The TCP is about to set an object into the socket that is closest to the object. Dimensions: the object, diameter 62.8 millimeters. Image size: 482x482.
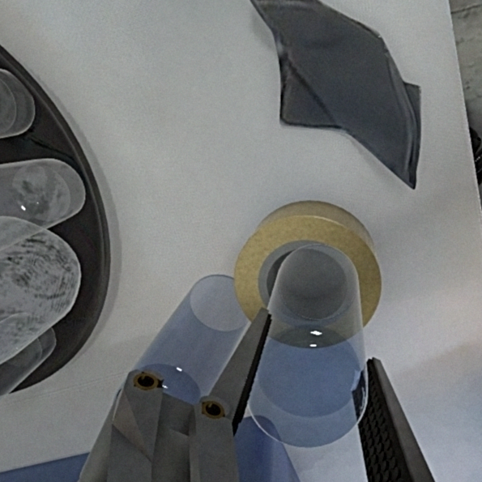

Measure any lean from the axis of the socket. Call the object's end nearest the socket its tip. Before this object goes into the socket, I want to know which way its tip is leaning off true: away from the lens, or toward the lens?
Away from the lens

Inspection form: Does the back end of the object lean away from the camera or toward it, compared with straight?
The back end leans 7° toward the camera.

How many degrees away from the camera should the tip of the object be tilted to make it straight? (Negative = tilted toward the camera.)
-7°

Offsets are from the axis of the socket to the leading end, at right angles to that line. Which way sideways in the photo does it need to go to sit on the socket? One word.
left

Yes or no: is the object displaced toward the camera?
Yes
